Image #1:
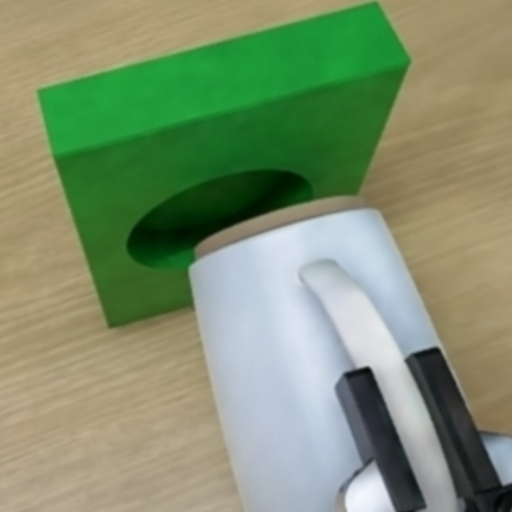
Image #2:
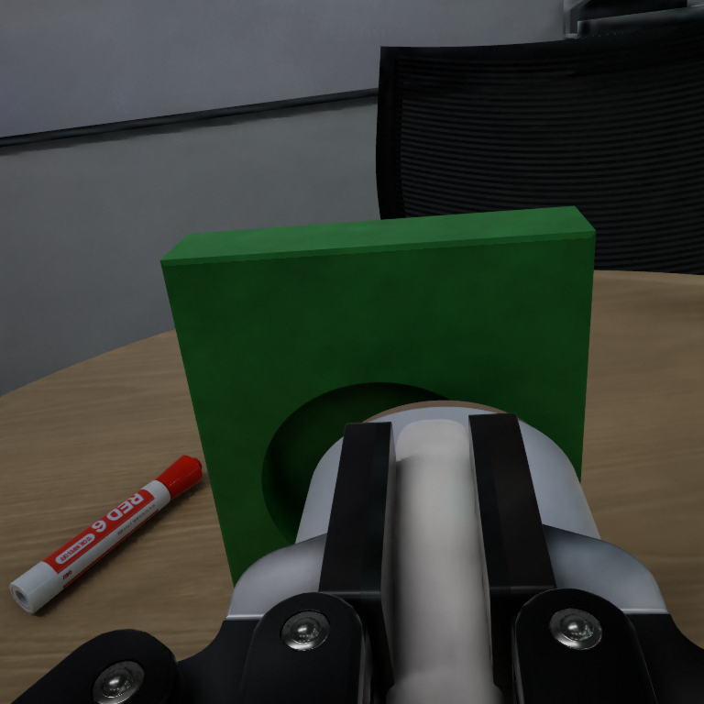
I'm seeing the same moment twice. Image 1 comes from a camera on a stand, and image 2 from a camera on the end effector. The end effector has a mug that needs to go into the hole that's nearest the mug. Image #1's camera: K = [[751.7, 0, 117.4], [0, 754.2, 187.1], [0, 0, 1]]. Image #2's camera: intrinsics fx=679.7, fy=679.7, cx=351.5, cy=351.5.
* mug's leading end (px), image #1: [276, 225]
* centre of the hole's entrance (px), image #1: [219, 223]
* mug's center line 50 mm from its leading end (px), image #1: [316, 346]
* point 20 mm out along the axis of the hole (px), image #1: [234, 265]
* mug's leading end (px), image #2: [440, 480]
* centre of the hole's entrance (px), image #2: [383, 490]
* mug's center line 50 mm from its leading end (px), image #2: [449, 636]
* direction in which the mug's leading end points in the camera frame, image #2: [0.05, -0.65, 0.76]
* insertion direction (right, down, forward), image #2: [0.08, -0.44, 0.90]
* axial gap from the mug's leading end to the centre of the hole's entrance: 0.0134 m
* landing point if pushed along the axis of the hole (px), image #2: [439, 455]
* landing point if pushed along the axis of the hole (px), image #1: [265, 197]

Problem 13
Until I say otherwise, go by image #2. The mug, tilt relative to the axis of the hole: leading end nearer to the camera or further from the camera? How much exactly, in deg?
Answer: nearer, 14 degrees

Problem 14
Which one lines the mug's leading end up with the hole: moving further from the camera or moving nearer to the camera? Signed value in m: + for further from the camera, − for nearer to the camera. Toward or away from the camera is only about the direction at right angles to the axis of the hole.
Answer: +0.0146

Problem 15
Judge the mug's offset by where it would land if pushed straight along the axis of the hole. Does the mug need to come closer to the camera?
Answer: No.

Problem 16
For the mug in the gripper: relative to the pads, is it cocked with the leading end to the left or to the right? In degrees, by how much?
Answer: 0 degrees

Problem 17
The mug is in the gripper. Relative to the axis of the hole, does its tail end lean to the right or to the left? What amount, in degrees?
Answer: right, 1 degree

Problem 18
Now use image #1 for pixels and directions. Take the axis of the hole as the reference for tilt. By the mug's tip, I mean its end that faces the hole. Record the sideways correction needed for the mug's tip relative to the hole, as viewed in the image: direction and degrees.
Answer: Left, 3°

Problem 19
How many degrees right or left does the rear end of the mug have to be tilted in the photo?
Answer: 3° right.
